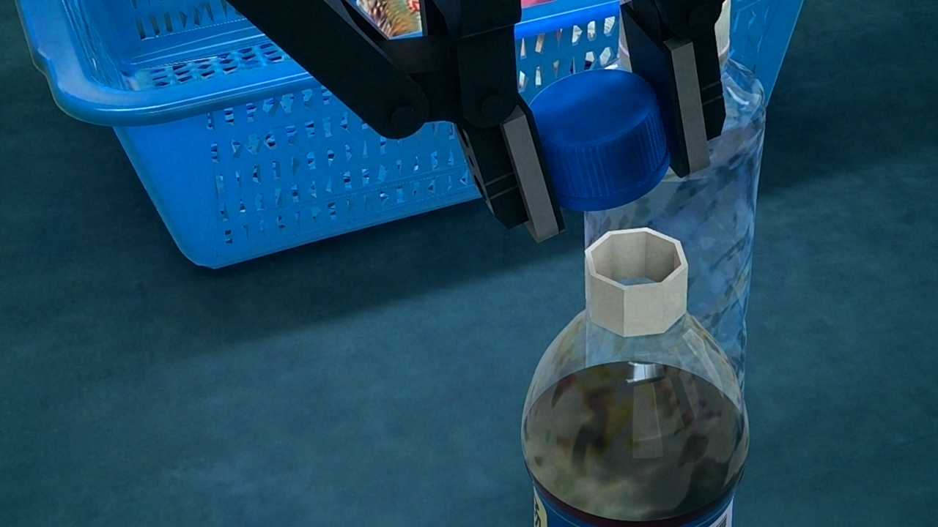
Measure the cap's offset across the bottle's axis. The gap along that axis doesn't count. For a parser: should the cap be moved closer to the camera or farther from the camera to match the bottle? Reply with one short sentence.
It should be moved farther from the camera.
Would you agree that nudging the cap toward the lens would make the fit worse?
Yes
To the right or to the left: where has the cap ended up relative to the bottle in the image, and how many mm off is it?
To the left, 8 mm
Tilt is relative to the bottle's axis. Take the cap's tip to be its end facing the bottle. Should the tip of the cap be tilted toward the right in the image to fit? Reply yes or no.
no
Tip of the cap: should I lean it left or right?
Left.
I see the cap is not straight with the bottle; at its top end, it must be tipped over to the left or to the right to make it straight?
It must be tipped to the right.
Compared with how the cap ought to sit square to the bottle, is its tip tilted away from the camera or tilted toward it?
Away from the camera
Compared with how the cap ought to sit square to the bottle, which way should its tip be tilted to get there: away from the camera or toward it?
Toward it
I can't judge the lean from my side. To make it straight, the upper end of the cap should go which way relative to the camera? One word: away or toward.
away
